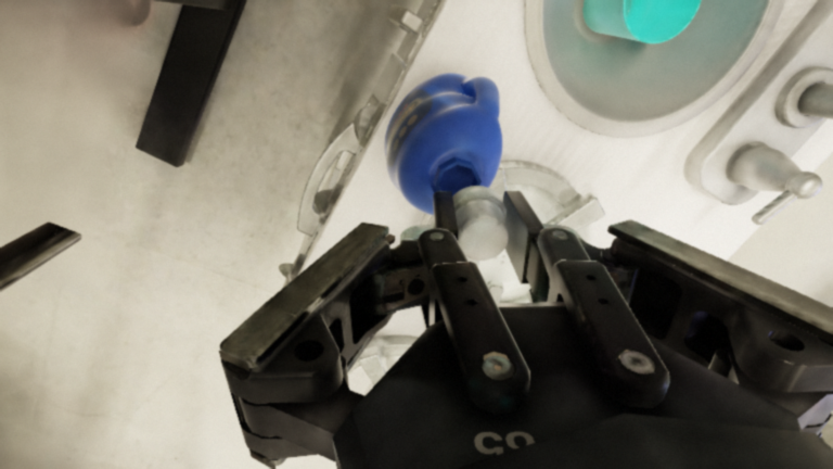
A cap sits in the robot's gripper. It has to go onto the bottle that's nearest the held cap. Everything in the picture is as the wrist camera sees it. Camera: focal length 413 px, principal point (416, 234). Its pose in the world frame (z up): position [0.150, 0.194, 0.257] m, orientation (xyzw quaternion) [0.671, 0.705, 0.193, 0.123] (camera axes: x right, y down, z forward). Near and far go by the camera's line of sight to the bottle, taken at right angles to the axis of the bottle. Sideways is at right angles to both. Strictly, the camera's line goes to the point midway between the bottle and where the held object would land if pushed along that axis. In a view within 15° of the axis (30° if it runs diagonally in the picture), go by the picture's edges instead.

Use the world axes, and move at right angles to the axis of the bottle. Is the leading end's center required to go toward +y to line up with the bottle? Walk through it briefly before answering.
Move to the right ≈ -0.7 mm, along [-0.55, 0.84, 0.00]
Move away from the viewer ≈ -12.6 mm, along [0.84, 0.55, 0.00]
y: -0.7 × 0.84 + -12.6 × 0.55 = -7.5 mm
=> no

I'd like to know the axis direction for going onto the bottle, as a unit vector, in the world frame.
[0.00, 0.00, -1.00]

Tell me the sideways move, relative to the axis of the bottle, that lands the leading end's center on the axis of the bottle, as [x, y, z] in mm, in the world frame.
[-10.2, -7.5, 0.0]

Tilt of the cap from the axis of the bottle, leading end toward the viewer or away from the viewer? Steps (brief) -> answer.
If it were straight, the cap would be seen about 26° from end-on
It's seen about 30° from end-on
Its back end leans 30 - 26 = 4° away from the viewer, so its leading end points toward the viewer
=> toward

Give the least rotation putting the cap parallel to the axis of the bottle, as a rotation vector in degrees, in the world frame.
[-3, -6, 0]

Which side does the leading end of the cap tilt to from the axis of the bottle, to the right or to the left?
right

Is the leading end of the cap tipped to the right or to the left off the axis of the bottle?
right

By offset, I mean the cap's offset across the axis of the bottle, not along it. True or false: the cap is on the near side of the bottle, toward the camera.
False

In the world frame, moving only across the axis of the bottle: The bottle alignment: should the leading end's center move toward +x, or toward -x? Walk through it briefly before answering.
Move to the right ≈ -0.7 mm, along [-0.55, 0.84, 0.00]
Move away from the viewer ≈ -12.6 mm, along [0.84, 0.55, 0.00]
x: -0.7 × -0.55 + -12.6 × 0.84 = -10.2 mm
=> -x

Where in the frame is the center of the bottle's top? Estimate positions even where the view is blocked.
(458, 184)

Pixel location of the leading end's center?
(474, 211)

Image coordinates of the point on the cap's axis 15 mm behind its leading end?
(480, 229)

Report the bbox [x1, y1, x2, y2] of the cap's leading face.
[445, 185, 503, 235]

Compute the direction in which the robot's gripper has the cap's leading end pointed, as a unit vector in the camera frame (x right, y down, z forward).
[-0.02, -0.52, 0.85]

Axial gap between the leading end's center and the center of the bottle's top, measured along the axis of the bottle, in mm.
4.6 mm

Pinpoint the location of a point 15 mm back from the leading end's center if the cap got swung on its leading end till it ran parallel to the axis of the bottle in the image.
(482, 226)

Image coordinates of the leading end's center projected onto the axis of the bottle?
(460, 187)

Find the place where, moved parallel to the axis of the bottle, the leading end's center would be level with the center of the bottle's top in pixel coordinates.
(472, 207)
